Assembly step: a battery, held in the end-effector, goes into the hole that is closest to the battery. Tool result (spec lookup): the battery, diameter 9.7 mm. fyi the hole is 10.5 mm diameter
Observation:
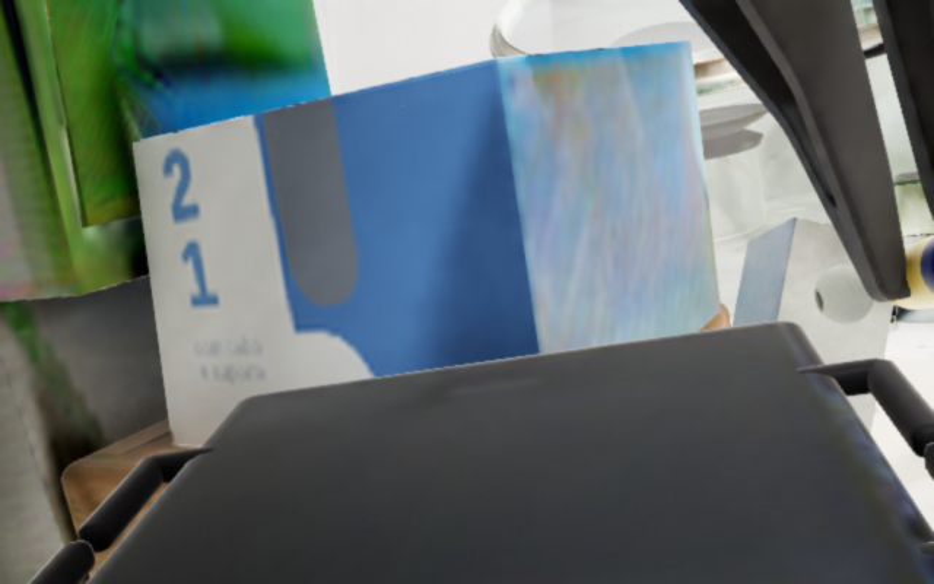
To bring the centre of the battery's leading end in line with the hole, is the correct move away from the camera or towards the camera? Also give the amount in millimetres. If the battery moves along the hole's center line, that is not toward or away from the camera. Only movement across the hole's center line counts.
3.1 mm towards
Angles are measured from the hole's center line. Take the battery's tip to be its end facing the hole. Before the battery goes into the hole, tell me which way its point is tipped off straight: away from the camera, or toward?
Away
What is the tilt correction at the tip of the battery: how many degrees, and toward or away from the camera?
15° toward the camera
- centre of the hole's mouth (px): (844, 294)
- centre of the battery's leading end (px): (912, 278)
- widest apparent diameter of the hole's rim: 61 px
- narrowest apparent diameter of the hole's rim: 58 px
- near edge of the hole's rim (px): (815, 301)
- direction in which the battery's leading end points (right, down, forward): [0.28, 0.03, 0.96]
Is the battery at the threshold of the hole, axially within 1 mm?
no
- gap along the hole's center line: 19.9 mm
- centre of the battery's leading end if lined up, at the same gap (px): (893, 282)
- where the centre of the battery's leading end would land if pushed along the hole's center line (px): (861, 290)
